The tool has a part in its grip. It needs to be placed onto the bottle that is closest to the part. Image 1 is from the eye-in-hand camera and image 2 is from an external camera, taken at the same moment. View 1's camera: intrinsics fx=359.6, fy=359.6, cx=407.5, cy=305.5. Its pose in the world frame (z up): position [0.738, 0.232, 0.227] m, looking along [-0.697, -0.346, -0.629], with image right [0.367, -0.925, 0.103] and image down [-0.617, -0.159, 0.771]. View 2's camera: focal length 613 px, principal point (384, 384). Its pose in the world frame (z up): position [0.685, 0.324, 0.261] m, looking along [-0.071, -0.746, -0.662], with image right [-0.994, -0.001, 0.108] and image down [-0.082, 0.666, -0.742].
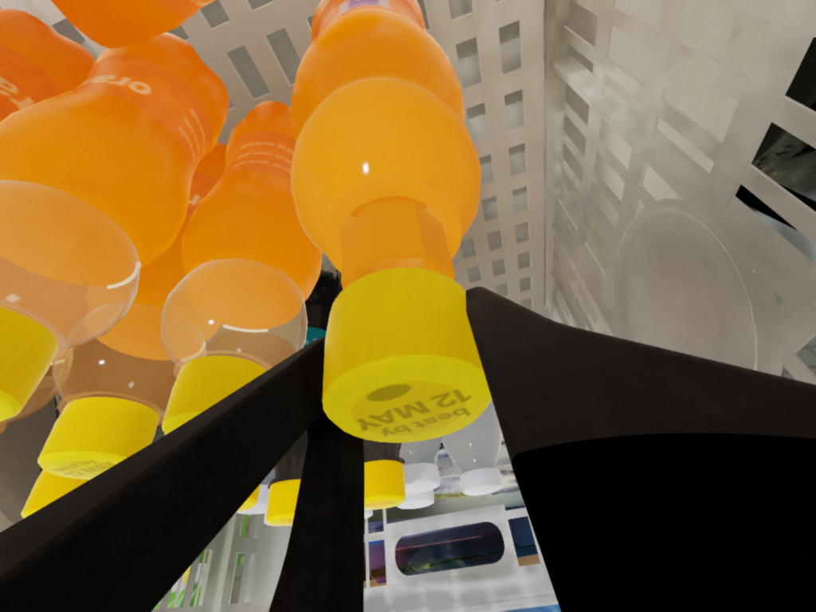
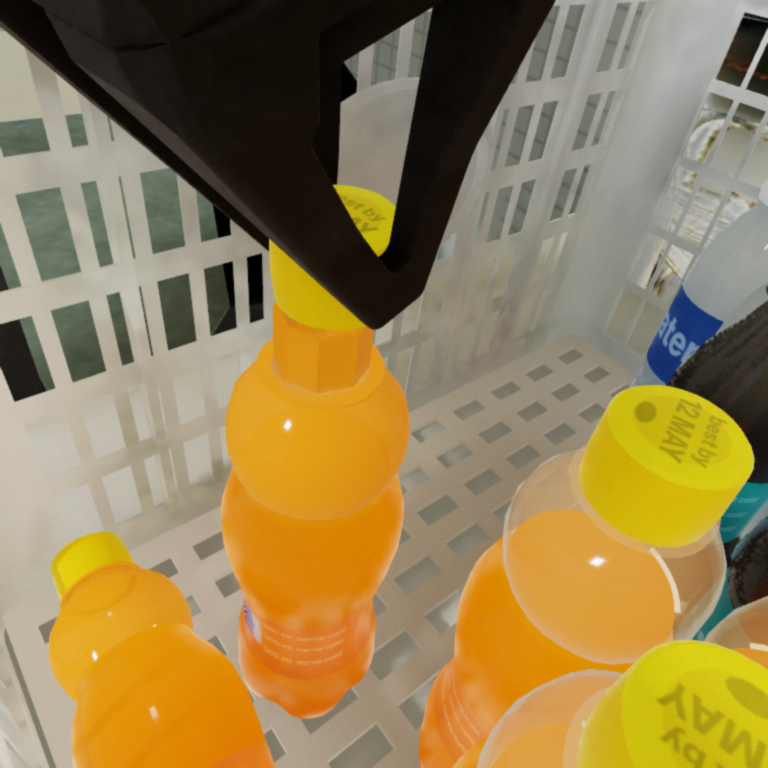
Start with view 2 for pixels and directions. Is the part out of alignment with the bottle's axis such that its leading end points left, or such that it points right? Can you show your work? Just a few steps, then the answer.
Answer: Leading end at (336, 291)
10 mm back along its center line: (337, 252)
If it were straight, that would be at (339, 251)
The difference has a component of 2.2 px left
At about 4.75 px/mm, that's 2.2 / 4.75 = 0.5 mm
Its tail end leans asin(0.5 / 10) = 3° that way, so its leading end points right
=> Right
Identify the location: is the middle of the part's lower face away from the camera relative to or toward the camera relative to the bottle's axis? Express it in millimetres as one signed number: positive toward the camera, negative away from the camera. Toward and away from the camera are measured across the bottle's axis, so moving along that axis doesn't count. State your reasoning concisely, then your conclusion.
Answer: View 2: leading end at (336, 291), bottle at (324, 309)
View 1: leading end at (401, 320), bottle at (398, 294)
Let g be the gap along the axis, d the offset away from view 2's camera, and s the offset to the right in view 2
s ≈ 2.4 mm
In view 2 it looks 4.3 mm out along the axis: 0.82 g + 0.58 d - 0.01 s = 4.3
In view 1 it looks -0.1 mm across the axis (right is positive): 0.92 d - 0.39 s = -0.1
Solving: g = 4.6 mm, d = 0.9 mm
=> -0.9
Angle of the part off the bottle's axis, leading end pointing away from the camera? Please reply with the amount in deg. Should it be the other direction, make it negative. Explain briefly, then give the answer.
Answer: Leading end at (336, 291)
10 mm back along its center line: (337, 252)
If it were straight, that would be at (339, 251)
The difference has a component of 0.9 px toward the camera
At about 2.4 px/mm, that's 0.9 / 2.4 = 0.4 mm
Its tail end leans asin(0.4 / 10) = 2° that way, so its leading end points away from the camera
=> 2
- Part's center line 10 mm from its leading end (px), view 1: (405, 363)
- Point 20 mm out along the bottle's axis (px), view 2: (329, 229)
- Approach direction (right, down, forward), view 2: [-0.11, 0.74, 0.66]
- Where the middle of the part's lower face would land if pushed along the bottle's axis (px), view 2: (335, 308)
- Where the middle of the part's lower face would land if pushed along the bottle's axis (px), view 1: (399, 302)
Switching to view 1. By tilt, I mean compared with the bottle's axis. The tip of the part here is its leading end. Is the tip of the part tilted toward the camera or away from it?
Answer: away
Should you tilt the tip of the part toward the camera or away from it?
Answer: toward
